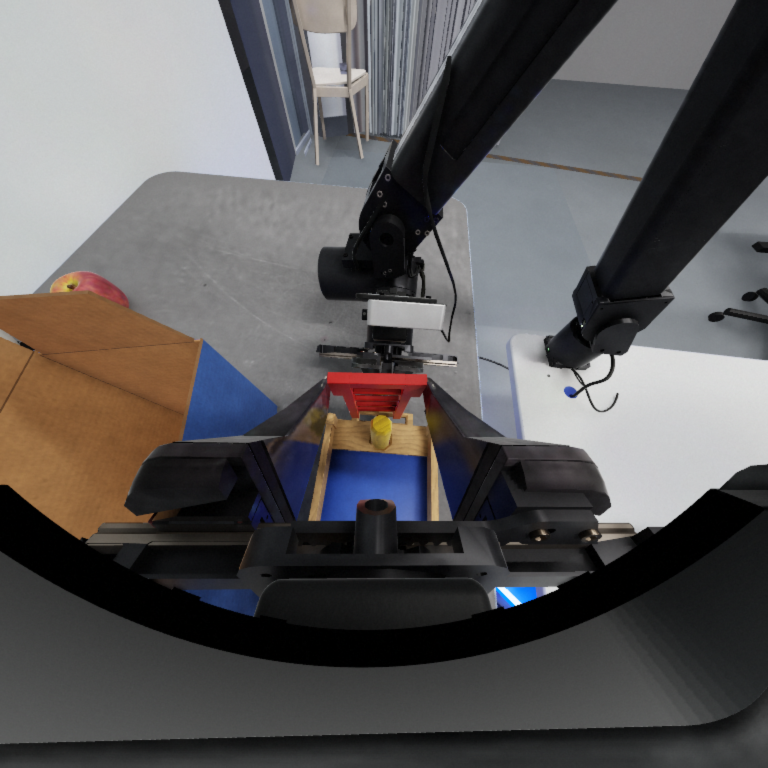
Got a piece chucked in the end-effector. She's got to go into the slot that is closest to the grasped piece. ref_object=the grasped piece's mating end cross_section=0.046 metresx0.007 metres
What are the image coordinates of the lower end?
[375, 416]
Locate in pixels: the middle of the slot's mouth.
[382, 418]
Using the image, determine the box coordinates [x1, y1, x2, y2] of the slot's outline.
[357, 411, 407, 424]
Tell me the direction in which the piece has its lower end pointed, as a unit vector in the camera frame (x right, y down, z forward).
[-0.04, 0.34, 0.94]
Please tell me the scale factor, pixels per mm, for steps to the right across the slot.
1.0
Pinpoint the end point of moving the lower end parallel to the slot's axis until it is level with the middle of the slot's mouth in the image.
[376, 418]
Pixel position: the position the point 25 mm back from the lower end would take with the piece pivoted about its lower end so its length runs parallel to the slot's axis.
[375, 407]
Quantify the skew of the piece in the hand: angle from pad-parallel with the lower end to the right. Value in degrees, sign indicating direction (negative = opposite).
-1
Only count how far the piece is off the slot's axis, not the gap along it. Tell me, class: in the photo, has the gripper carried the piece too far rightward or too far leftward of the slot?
It has carried it too far leftward.
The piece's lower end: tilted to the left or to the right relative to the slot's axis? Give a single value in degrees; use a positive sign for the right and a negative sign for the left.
-1
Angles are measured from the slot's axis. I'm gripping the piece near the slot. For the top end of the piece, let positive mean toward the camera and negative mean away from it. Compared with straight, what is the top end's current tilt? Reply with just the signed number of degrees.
5
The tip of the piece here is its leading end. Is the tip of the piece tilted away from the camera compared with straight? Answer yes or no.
yes
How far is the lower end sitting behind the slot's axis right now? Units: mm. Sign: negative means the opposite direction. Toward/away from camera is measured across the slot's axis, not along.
-1
